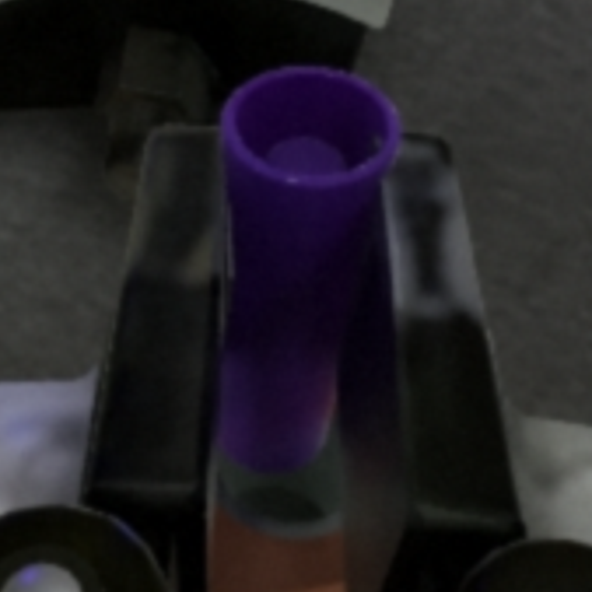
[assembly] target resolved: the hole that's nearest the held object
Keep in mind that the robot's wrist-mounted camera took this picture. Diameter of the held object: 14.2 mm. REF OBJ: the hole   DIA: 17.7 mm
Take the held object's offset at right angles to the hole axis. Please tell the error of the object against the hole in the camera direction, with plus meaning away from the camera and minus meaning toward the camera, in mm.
+2.1 mm

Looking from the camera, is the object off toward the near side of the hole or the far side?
Far side

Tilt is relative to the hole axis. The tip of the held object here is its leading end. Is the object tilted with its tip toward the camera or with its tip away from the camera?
It's tilted 9° with its tip away from the camera.

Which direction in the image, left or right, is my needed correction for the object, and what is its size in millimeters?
Right, 3.2 mm

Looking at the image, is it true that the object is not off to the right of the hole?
Yes
